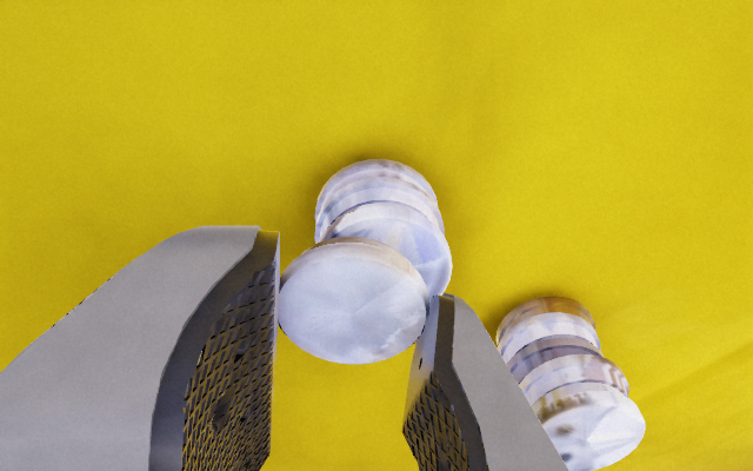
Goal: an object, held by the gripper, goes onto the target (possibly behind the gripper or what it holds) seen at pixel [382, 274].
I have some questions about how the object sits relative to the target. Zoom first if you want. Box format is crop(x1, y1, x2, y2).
crop(130, 0, 490, 360)
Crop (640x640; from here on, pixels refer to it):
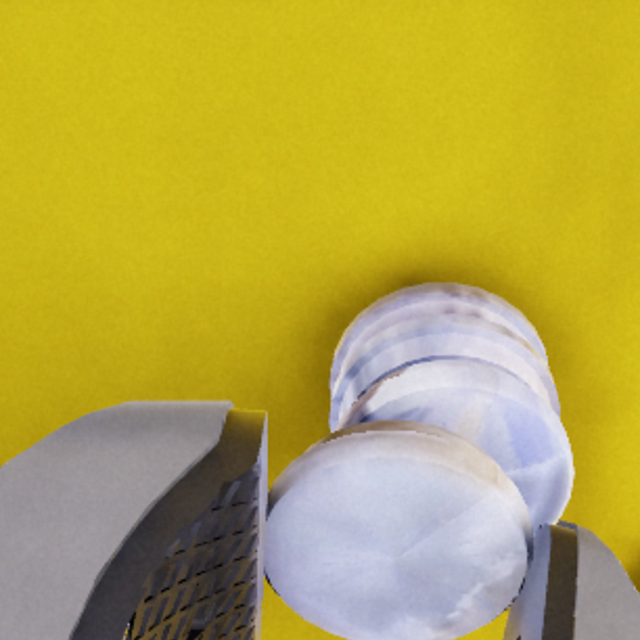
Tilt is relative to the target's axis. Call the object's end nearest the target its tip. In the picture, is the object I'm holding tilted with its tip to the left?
No
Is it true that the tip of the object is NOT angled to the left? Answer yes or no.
yes
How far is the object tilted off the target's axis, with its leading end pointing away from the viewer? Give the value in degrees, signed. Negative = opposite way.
-2
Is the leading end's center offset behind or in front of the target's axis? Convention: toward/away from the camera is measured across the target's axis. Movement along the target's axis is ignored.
in front
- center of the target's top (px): [449, 487]
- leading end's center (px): [398, 512]
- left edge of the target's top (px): [323, 489]
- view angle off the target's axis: 39 degrees
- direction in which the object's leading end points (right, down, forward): [0.02, -0.60, 0.80]
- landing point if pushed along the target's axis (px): [398, 481]
